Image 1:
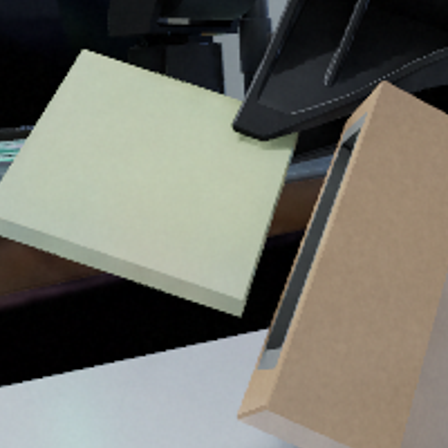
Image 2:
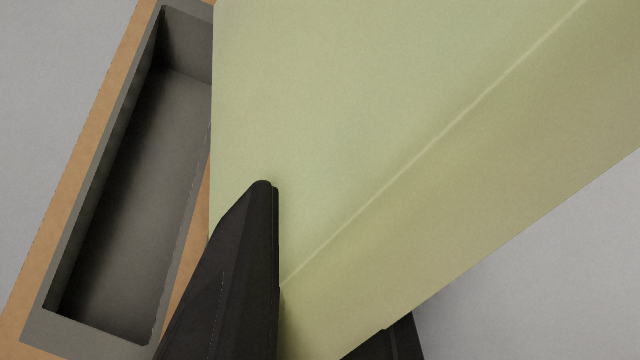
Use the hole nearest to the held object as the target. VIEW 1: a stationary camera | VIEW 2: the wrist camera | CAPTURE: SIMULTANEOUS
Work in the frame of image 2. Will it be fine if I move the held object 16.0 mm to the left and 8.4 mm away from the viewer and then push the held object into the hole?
Not yet. Tilt the held object's rear end 15° to the left and 4° toward the viewer, pivoting on its leading end. Roll it 10° clockwise, as seen from its rear end. Then make that move, and push it straight in.
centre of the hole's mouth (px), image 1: (314, 234)
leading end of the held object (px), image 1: (273, 212)
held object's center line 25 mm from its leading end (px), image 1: (197, 191)
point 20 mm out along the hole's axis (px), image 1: (254, 204)
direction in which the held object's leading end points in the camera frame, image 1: [0.96, 0.27, -0.06]
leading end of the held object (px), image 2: (249, 165)
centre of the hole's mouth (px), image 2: (156, 144)
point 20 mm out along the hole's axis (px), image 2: (174, 63)
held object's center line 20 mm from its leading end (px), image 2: (316, 87)
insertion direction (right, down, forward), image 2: [-0.31, 0.60, 0.74]
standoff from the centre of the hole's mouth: 11.2 mm
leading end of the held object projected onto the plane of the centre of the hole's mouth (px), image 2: (234, 204)
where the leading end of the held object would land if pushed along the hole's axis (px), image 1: (304, 228)
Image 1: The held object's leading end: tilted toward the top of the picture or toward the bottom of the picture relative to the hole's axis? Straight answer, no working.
up
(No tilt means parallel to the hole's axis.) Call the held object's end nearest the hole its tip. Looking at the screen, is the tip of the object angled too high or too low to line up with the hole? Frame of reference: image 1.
Too high
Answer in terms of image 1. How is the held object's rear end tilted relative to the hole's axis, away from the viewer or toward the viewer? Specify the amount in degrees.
12° away
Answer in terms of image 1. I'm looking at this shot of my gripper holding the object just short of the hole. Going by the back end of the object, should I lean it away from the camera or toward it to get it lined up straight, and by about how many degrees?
Toward the camera, 12°
